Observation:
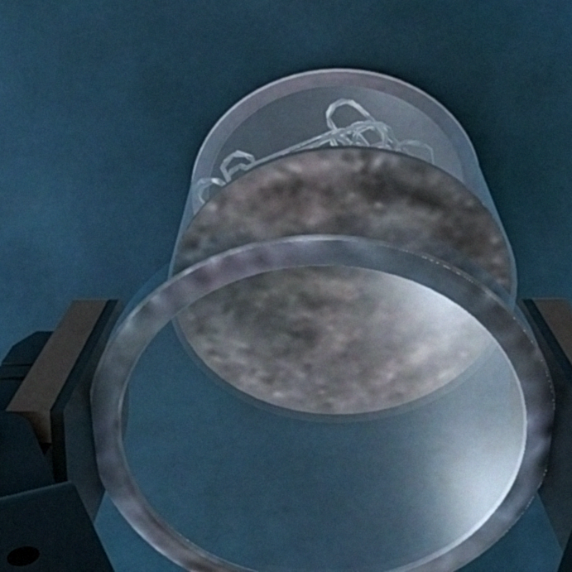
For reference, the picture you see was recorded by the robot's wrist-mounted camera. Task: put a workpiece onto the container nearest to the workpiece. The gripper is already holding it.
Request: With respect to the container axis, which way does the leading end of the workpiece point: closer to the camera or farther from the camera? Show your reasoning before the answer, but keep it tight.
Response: If it were straight, the workpiece would be seen about 46° from end-on
It's seen about 40° from end-on
Its tail end leans 46 - 40 = 6° closer to the camera, so its leading end points farther from the camera
=> Farther
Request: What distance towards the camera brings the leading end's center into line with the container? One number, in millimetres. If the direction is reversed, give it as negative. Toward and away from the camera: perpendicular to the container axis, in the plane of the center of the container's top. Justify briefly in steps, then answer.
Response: Leading end at (321, 408), container at (341, 292)
Gap along the axis ≈ 34.1 mm
Pushed straight on, it lands at (317, 254)
Its miss has a component of 39.5 px closer to the camera
Scale that way ≈ 4.75 px/mm
Offset = 39.5 / 4.75 = 8.3 mm
=> -8.3
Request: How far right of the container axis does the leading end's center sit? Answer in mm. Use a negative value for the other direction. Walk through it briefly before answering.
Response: Leading end at (321, 408), container at (341, 292)
Gap along the axis ≈ 34.1 mm
Pushed straight on, it lands at (317, 254)
Its miss has a component of 22.8 px left
Scale that way ≈ 6.03 px/mm
Offset = 22.8 / 6.03 = 3.8 mm
=> -3.8
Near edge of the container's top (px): (336, 143)
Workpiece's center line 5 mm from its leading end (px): (322, 433)
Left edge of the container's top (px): (167, 300)
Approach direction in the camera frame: [-0.02, -0.52, 0.85]
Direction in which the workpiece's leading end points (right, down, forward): [0.00, -0.43, 0.90]
